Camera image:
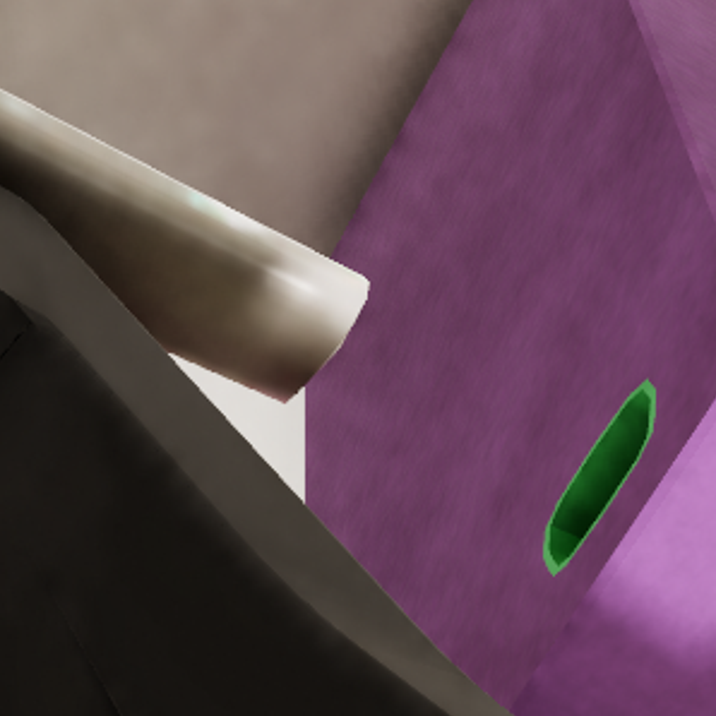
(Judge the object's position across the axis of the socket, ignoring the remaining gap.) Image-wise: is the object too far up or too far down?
Too far up

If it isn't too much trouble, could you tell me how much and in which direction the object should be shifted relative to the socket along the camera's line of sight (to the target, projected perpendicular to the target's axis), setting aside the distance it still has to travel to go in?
0.7 mm away from the camera

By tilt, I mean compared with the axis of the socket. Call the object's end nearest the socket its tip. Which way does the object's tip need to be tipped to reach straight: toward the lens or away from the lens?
Toward the lens, by 10.9°.

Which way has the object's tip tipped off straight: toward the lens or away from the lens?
Away from the lens, by 10.9°.
